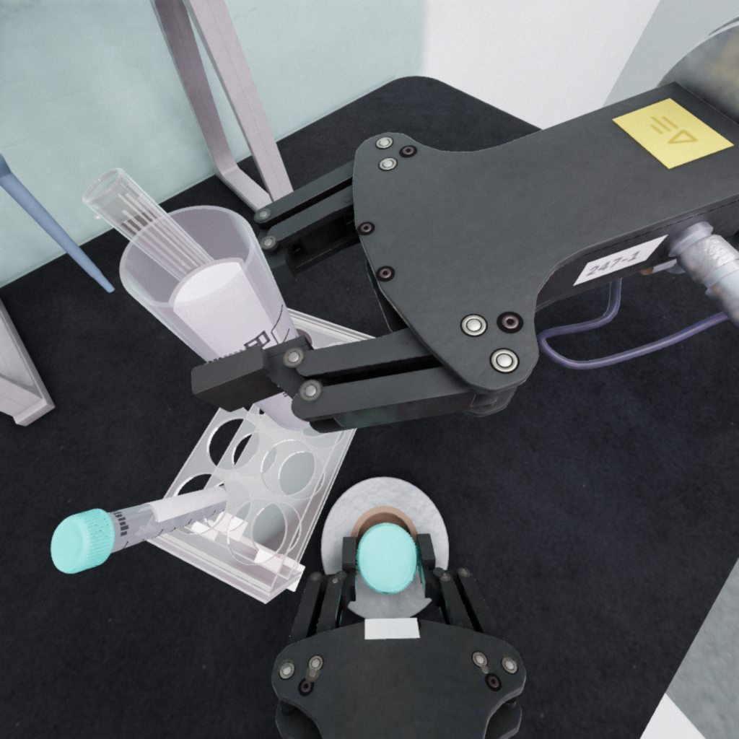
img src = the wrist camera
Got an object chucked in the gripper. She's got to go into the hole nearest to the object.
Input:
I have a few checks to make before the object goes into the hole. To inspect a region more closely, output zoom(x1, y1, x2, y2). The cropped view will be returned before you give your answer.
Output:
zoom(280, 480, 430, 630)
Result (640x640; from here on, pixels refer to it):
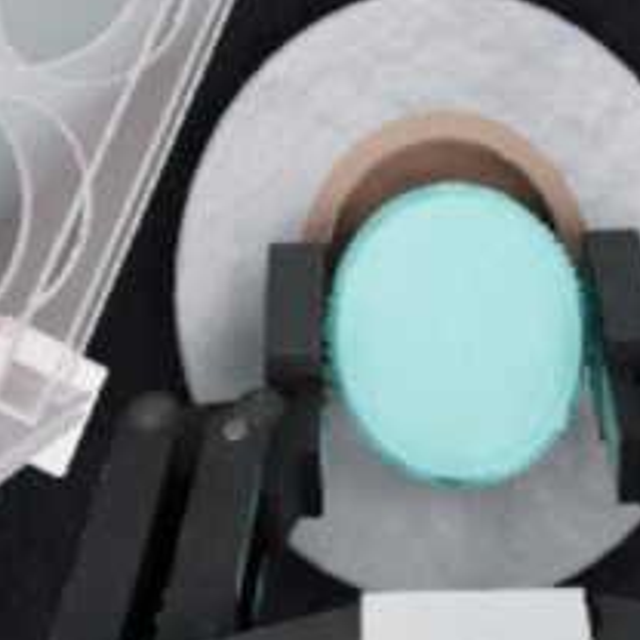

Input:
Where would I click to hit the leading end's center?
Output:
(455, 323)

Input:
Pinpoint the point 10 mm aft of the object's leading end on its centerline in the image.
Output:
(457, 329)

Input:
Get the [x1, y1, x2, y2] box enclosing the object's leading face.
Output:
[328, 184, 582, 475]

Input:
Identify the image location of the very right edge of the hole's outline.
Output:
(568, 271)

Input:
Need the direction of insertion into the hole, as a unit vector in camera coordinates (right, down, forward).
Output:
[0.02, 0.42, 0.91]

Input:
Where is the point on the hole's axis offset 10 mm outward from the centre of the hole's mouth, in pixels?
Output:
(447, 276)

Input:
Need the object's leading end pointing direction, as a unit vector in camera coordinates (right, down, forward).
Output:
[0.01, 0.45, 0.89]

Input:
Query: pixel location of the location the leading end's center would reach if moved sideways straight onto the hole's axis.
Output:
(447, 275)

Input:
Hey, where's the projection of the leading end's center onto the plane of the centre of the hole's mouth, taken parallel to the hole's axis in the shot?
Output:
(453, 317)

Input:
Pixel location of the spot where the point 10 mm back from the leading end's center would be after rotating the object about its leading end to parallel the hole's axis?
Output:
(457, 331)

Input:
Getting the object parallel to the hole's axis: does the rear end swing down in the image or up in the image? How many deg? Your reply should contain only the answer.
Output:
down, 1 degree

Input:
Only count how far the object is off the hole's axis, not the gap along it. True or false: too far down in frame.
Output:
True

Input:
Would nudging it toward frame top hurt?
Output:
No
